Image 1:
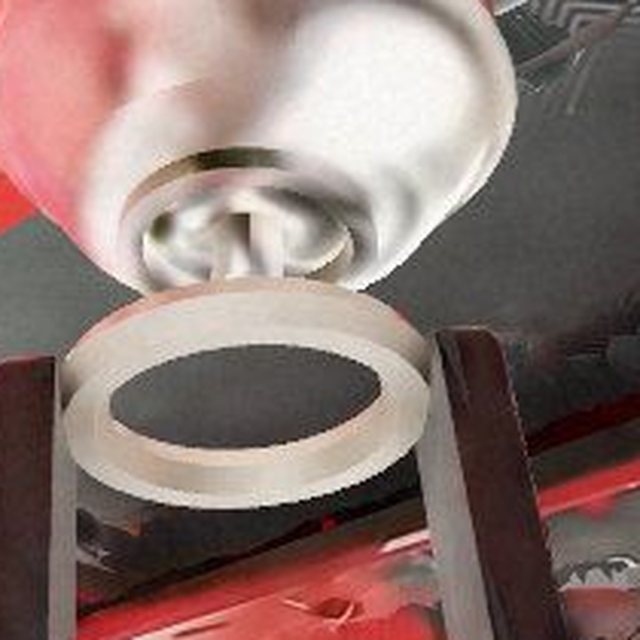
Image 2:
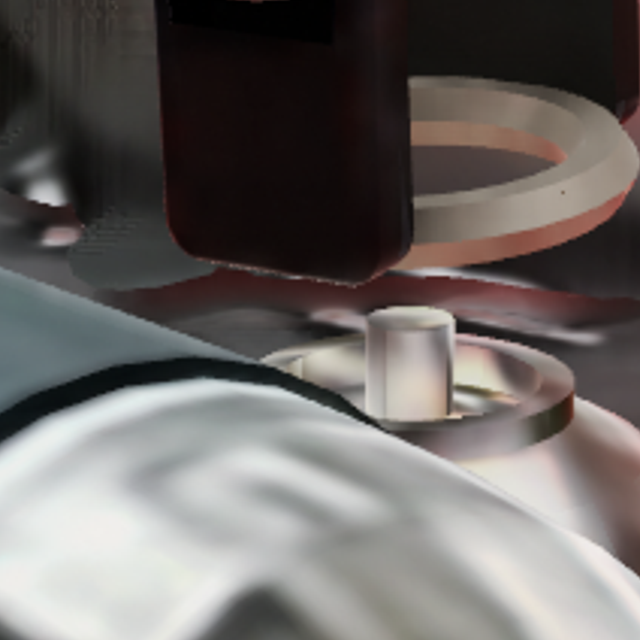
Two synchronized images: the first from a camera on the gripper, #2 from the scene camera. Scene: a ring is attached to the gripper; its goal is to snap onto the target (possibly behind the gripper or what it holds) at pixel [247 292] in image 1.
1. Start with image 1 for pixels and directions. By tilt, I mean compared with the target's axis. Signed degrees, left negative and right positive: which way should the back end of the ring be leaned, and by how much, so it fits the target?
-4°
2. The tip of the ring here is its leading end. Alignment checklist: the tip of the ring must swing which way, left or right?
right
